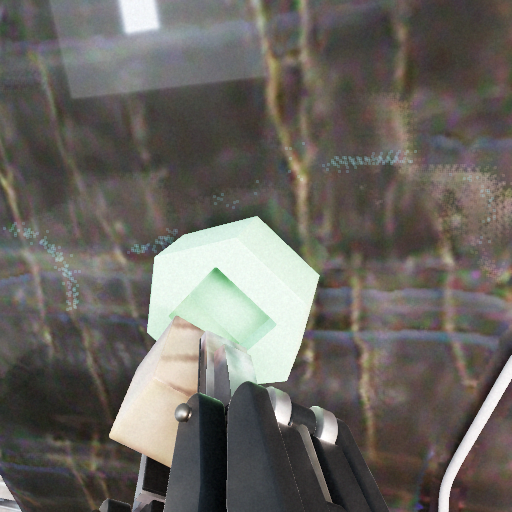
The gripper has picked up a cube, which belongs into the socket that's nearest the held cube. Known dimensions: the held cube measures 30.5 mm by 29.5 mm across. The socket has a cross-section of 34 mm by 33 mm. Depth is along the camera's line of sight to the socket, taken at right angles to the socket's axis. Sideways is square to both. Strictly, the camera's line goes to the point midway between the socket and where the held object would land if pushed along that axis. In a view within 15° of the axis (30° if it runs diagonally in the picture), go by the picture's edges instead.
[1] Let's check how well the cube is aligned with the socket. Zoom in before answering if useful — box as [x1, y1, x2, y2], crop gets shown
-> [60, 200, 340, 480]
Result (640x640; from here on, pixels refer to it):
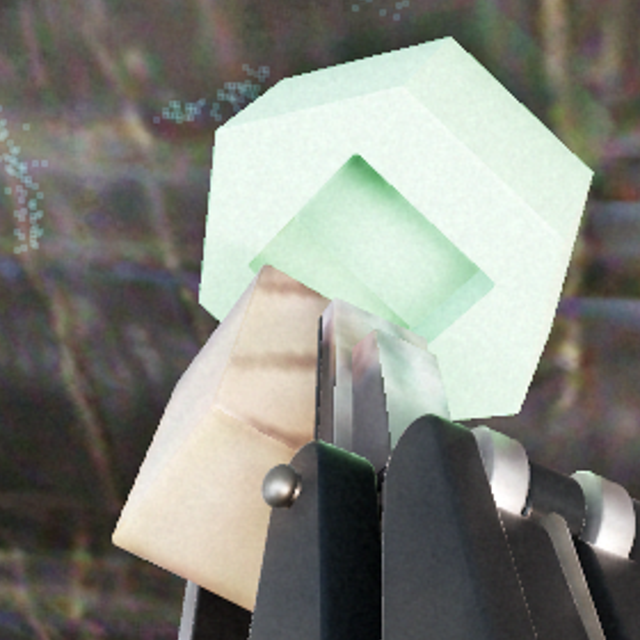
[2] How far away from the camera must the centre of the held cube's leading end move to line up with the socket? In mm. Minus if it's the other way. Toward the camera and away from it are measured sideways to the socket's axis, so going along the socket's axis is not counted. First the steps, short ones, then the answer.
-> Leading end at x=297, y=366, socket at x=367, y=275
Gap along the axis ≈ 18.6 mm
Pushed straight in, it lands at x=340, y=308
Its miss has a component of 43.3 px further from the camera
Scale that way ≈ 4.52 px/mm
Offset = 43.3 / 4.52 = 9.6 mm
Answer: -9.6
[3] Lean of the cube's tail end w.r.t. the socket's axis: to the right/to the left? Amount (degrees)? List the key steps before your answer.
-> Leading end at x=297, y=366
30 mm back along its center line: x=259, y=504
If it were straight, that would be at x=208, y=487
The difference has a component of 51.2 px to the right
At about 7.17 px/mm, that's 51.2 / 7.17 = 7.1 mm
Its tail end leans asin(7.1 / 30) = 14° that way, so its leading end points to the left
Answer: Right, 14°
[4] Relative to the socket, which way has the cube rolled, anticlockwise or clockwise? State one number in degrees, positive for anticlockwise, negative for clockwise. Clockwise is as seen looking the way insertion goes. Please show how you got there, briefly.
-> Across its leading end, its midline runs from x=219, y=323 to x=372, y=408
Matched to the socket, that would run from x=224, y=317 to x=367, y=414
So it's rolled about 6° anticlockwise
Answer: 6
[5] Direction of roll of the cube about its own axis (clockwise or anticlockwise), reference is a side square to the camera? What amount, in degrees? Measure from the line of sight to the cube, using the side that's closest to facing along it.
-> Clockwise, 19°
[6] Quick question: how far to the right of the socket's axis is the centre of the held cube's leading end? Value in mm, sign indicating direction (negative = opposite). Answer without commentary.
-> -0.4
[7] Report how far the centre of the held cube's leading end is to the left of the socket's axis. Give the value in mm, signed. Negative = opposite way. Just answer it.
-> 0.4
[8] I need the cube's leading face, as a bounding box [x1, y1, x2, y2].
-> [175, 259, 423, 464]
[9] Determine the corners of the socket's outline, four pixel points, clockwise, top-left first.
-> x=355, y=150, x=497, y=284, x=377, y=388, x=246, y=265
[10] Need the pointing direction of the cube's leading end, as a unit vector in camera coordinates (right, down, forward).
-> [0.05, -0.44, 0.90]
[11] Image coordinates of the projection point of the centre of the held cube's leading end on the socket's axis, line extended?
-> x=326, y=331
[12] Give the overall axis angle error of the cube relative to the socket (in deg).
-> 14°
